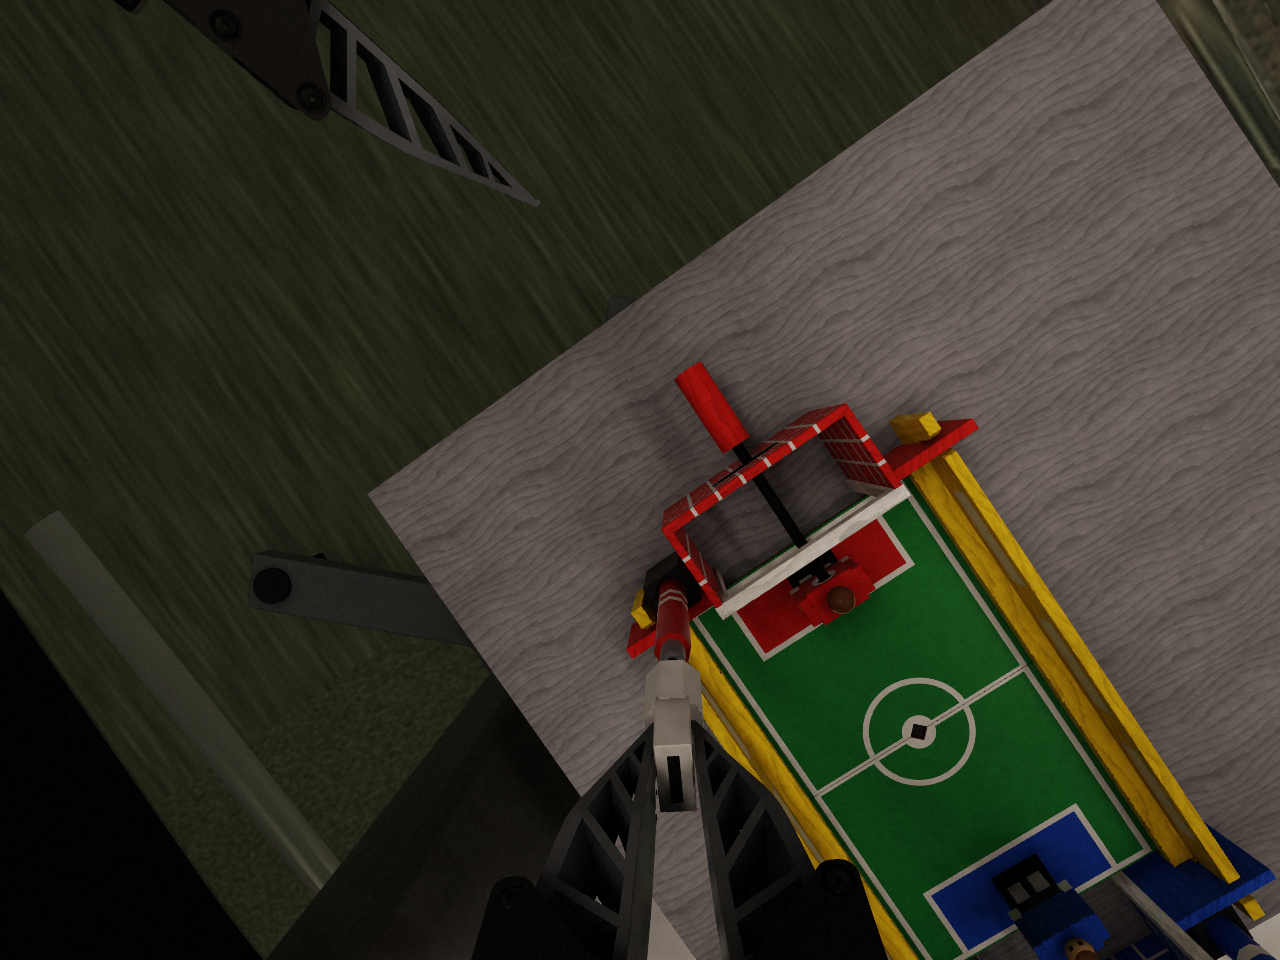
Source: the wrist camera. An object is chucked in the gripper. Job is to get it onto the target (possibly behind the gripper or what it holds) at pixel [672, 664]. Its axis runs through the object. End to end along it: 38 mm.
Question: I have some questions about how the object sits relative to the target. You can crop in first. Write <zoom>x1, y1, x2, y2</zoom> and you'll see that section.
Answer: <zoom>600, 610, 740, 750</zoom>
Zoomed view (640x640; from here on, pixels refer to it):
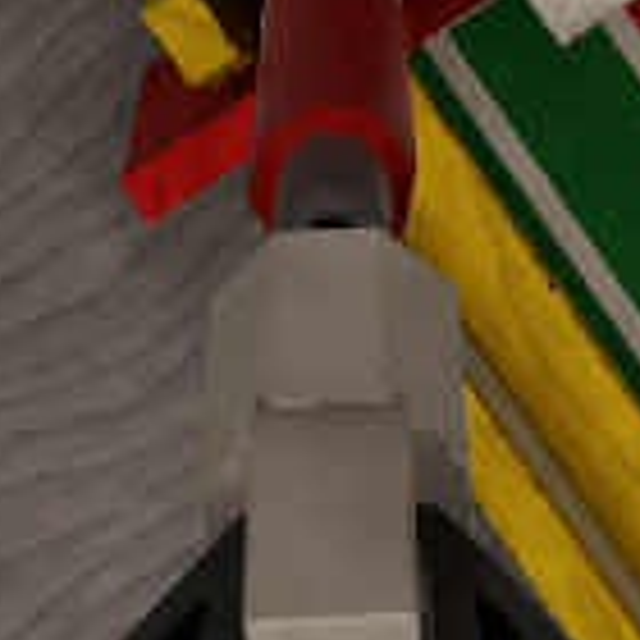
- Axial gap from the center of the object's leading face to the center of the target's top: 13.6 mm

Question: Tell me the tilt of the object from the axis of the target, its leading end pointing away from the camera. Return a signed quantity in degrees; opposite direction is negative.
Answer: -14

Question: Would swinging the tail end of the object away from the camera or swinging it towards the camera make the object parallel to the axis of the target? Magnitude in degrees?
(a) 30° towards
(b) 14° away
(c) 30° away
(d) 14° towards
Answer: d
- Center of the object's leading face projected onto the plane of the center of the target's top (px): (336, 257)
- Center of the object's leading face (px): (336, 332)
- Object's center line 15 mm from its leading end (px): (339, 485)
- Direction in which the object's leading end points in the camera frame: [0.04, -0.31, 0.95]
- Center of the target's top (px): (333, 247)
